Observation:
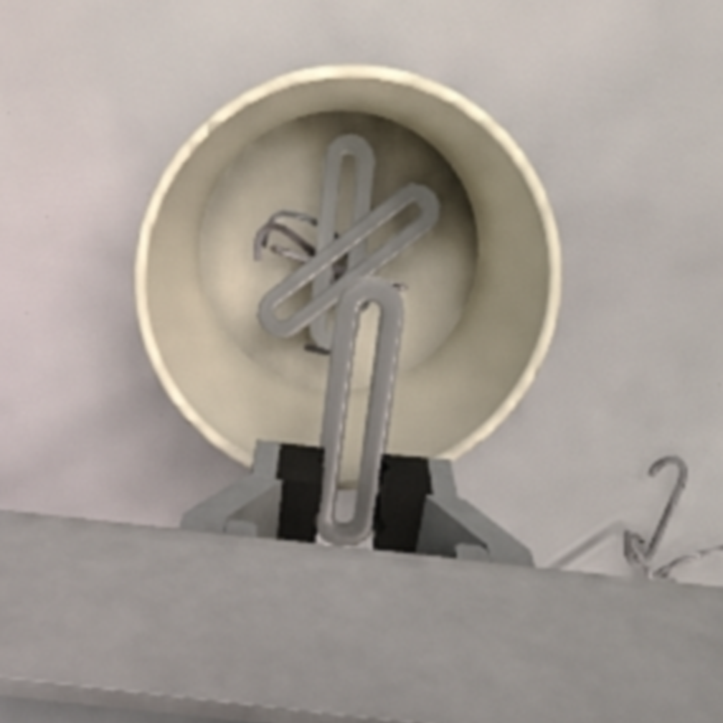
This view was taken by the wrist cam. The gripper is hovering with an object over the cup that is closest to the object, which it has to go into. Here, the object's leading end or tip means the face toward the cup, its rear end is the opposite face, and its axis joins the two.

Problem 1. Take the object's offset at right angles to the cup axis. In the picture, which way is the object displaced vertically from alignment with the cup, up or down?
Down
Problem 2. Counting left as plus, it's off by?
-2.3 mm
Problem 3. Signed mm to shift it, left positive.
2.3 mm
